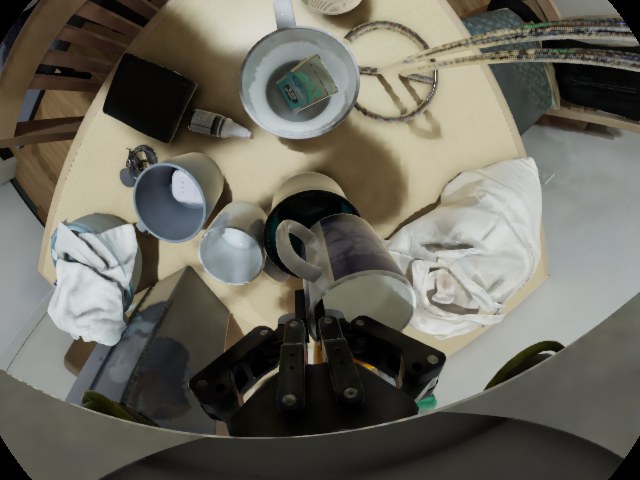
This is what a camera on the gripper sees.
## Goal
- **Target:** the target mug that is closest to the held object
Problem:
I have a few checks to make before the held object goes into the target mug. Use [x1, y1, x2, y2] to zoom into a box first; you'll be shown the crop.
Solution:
[230, 160, 460, 390]
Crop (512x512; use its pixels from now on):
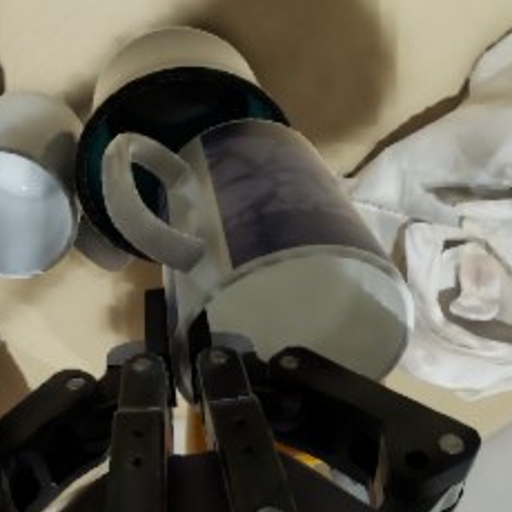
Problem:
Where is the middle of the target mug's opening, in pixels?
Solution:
(188,177)
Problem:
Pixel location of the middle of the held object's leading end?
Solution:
(244,199)
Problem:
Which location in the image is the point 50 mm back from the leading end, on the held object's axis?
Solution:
(268,268)
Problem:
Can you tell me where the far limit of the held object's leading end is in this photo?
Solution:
(257,265)
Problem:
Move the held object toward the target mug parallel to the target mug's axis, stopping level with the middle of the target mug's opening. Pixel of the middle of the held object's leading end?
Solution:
(238,180)
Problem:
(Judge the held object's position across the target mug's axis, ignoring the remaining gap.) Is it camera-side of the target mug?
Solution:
No.
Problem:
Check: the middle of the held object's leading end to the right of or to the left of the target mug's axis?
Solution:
right
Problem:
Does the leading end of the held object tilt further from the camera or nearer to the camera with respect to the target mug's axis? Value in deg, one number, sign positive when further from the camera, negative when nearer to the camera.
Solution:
0
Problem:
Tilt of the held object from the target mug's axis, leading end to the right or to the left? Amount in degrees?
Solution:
left, 1 degree
